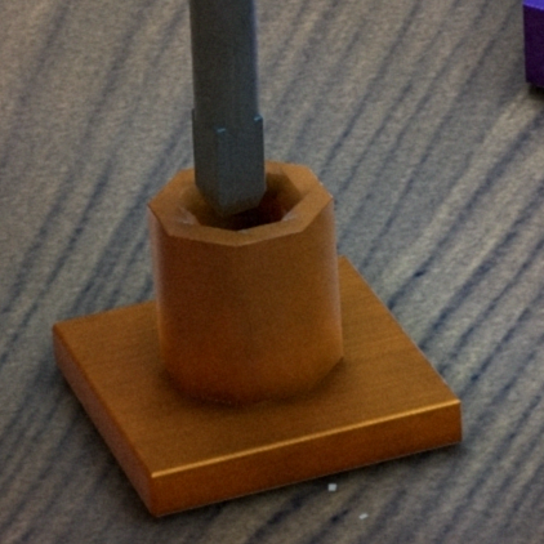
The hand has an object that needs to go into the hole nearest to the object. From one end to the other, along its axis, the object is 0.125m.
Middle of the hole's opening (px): [239, 199]
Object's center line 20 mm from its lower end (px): [226, 88]
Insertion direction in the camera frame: [0.07, 0.86, 0.51]
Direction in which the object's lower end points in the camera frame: [0.04, 0.83, 0.56]
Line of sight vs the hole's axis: 61°
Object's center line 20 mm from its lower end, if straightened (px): [221, 85]
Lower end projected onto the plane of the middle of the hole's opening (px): [231, 210]
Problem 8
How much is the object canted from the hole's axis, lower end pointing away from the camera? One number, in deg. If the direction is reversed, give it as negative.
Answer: 3
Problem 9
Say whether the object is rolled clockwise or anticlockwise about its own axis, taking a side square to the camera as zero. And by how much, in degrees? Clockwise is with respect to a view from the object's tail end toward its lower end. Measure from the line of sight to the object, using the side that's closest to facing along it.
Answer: 28° anticlockwise
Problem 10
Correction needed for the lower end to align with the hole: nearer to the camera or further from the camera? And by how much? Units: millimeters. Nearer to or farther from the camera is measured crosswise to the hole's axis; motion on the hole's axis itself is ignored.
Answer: 3.1 mm further
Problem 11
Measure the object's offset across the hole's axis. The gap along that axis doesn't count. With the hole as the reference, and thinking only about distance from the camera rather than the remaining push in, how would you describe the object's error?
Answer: Closer to the camera than the target
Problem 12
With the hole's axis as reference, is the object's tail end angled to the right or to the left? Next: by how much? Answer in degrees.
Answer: 2° right
